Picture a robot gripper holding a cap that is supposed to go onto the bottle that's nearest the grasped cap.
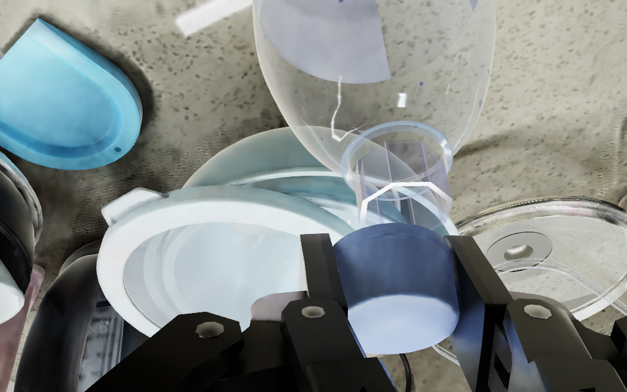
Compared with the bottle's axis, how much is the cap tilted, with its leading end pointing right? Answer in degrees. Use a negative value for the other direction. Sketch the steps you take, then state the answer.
Leading end at [387, 259]
10 mm back along its center line: [391, 294]
If it were straight, that would be at [392, 293]
The difference has a component of 1.1 px left
At about 4.27 px/mm, that's 1.1 / 4.27 = 0.3 mm
Its rear end leans asin(0.3 / 10) = 2° that way, so its leading end points right
Answer: +2
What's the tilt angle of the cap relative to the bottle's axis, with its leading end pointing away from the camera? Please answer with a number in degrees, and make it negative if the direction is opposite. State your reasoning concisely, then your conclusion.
If it were straight, the cap would be seen about 55° from end-on
It's seen about 56° from end-on
Its rear end leans 56 - 55 = 1° away from the camera, so its leading end points toward the camera
Answer: -1
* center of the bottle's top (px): [405, 212]
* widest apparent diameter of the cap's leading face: 123 px
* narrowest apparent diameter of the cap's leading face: 68 px
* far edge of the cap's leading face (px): [393, 290]
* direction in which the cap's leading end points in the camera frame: [-0.03, -0.77, 0.63]
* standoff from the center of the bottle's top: 13.9 mm
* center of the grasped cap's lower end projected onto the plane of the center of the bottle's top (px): [381, 215]
